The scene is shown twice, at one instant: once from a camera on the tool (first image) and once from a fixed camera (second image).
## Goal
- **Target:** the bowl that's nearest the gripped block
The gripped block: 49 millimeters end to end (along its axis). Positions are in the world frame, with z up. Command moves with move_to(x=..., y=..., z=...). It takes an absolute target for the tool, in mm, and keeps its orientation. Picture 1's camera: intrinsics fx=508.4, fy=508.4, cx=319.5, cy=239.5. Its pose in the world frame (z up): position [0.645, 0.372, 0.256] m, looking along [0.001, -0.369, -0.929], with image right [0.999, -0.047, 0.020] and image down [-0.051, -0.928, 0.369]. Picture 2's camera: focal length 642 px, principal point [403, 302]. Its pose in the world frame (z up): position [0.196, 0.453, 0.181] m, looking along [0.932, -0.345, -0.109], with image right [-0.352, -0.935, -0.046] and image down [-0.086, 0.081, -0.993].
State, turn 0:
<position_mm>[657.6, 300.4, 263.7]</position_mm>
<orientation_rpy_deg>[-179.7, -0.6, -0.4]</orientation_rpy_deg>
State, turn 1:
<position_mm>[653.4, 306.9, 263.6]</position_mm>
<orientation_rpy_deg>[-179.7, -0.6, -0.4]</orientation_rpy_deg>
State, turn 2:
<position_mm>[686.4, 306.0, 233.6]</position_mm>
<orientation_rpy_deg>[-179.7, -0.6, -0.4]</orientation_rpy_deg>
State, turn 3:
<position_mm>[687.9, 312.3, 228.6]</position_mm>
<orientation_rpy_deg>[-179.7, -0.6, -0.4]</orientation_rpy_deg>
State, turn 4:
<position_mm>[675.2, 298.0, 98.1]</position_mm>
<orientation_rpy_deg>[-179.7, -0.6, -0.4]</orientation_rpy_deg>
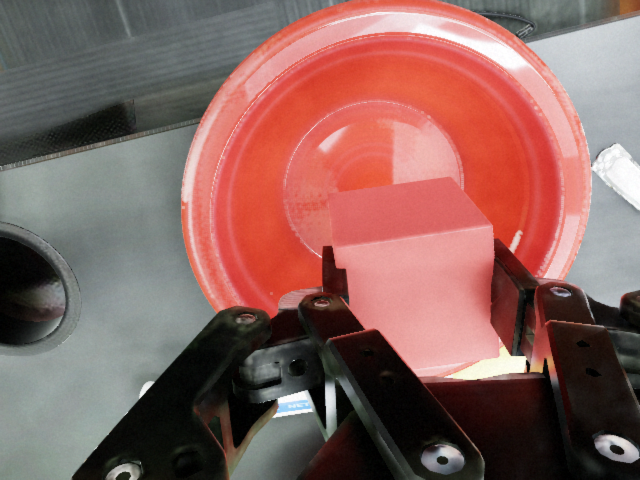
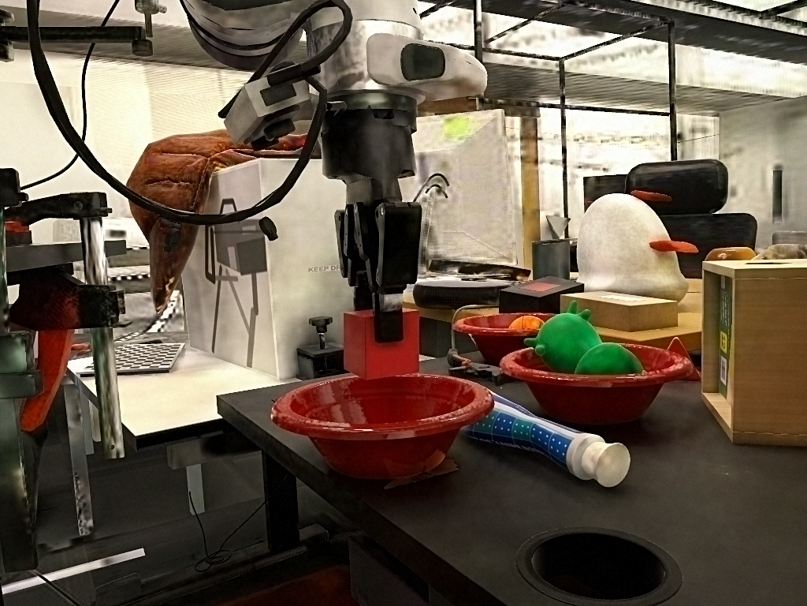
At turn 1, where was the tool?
[653.4, 306.9, 263.6]
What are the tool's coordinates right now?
[675.2, 298.0, 98.1]
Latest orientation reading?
[-179.7, -0.6, -0.4]
